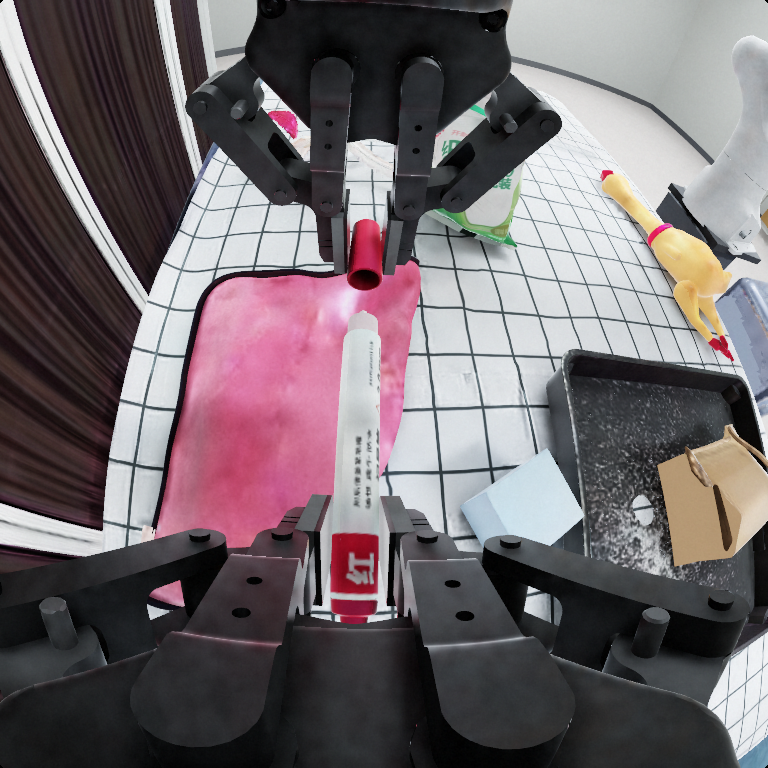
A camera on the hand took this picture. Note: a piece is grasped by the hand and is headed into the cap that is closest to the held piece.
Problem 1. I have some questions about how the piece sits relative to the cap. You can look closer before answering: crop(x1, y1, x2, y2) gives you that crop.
crop(290, 240, 480, 430)
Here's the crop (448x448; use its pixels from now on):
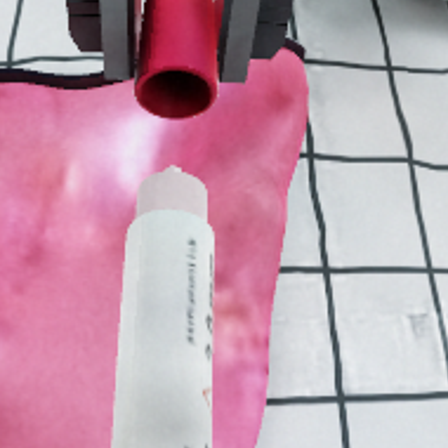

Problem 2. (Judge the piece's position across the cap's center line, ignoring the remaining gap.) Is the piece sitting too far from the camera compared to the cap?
Yes

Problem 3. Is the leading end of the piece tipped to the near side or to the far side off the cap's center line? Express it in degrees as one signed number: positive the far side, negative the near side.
4

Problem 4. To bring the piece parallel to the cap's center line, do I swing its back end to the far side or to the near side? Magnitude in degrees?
far side, 4°
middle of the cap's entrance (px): [175, 94]
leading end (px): [173, 168]
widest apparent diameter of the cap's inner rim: 72 px
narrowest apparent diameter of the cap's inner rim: 47 px
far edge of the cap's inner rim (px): [175, 117]
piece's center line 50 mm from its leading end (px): [162, 417]
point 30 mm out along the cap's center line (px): [171, 224]
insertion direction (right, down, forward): [-0.01, -0.90, 0.43]
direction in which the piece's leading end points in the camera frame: [0.00, -0.87, 0.50]
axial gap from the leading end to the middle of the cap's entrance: 17 mm
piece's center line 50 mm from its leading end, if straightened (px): [167, 426]
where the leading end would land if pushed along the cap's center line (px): [175, 100]
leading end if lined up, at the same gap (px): [173, 162]
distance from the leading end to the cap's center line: 2 mm
